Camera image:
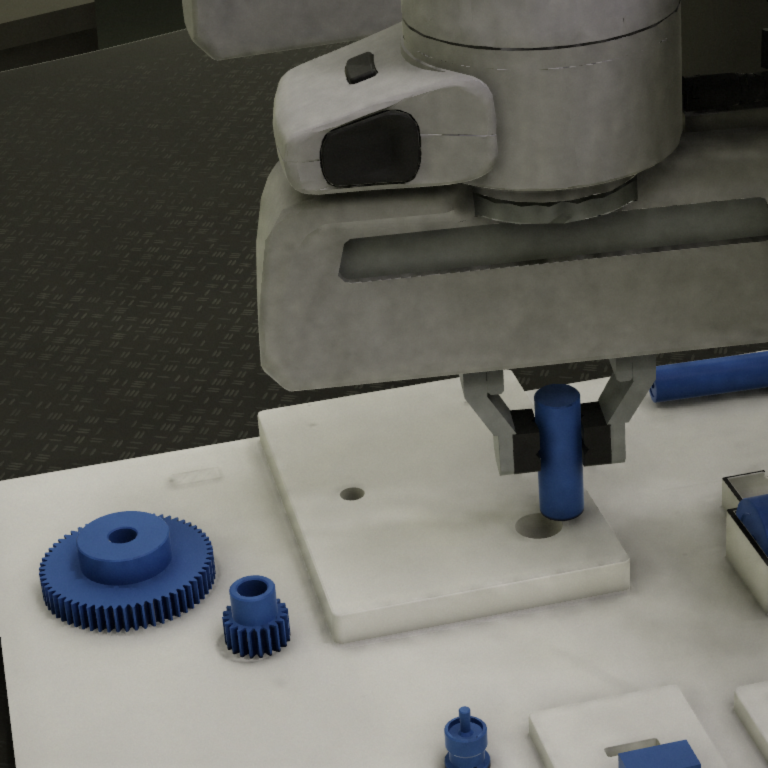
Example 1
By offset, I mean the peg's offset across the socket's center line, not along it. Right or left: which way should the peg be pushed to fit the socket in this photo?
It should be pushed to the left.
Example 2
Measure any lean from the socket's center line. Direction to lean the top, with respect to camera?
Away from the camera.
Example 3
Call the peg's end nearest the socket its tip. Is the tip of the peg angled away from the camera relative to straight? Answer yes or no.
yes
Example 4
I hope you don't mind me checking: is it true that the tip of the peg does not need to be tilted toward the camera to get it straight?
No
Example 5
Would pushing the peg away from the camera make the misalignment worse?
Yes
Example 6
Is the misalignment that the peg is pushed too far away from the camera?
Yes
